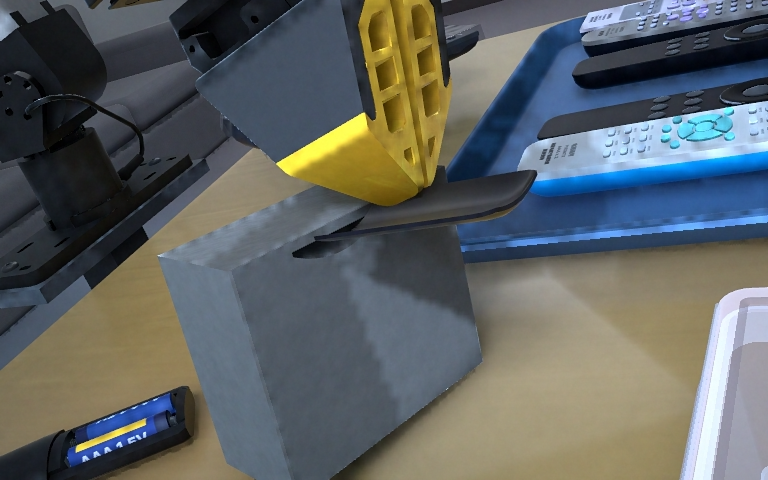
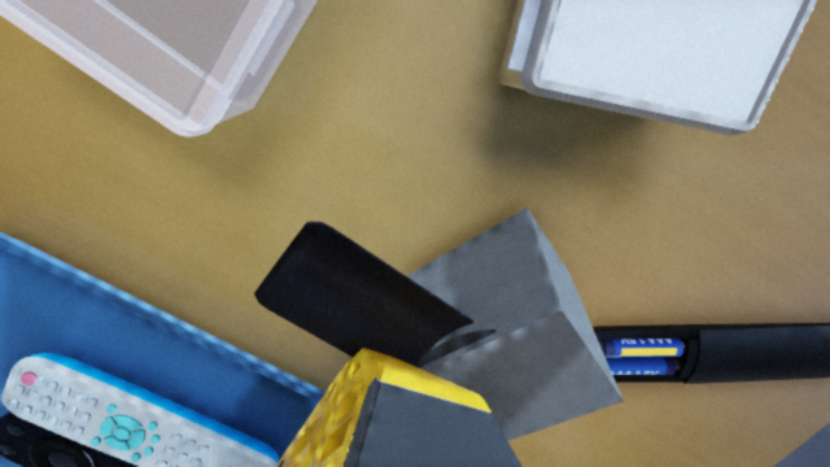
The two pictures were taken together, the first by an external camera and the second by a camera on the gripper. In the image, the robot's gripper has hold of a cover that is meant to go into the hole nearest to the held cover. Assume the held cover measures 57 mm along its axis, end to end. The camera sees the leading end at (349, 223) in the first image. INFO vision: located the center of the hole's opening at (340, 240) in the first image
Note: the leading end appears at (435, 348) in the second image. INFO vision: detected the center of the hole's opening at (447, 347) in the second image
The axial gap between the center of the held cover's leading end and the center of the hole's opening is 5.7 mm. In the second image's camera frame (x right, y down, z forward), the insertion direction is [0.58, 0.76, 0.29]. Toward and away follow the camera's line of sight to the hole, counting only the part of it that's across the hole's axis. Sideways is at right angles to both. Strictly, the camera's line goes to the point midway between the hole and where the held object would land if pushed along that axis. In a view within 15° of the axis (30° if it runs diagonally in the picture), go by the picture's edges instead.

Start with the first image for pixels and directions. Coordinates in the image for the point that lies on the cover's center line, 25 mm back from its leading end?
(418, 213)
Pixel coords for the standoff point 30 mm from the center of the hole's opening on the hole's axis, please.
(407, 249)
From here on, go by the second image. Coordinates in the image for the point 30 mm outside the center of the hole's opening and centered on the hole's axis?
(395, 284)
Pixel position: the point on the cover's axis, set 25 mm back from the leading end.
(372, 310)
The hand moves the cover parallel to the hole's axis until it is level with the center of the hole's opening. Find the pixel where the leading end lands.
(445, 360)
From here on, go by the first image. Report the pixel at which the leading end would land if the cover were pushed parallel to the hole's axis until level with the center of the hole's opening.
(337, 222)
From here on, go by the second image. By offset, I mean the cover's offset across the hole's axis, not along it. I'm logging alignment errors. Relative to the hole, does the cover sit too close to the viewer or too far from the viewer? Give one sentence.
It sits too close to the viewer.
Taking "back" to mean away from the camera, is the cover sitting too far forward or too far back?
too far forward
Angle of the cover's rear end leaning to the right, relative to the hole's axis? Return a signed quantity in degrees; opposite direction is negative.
-17
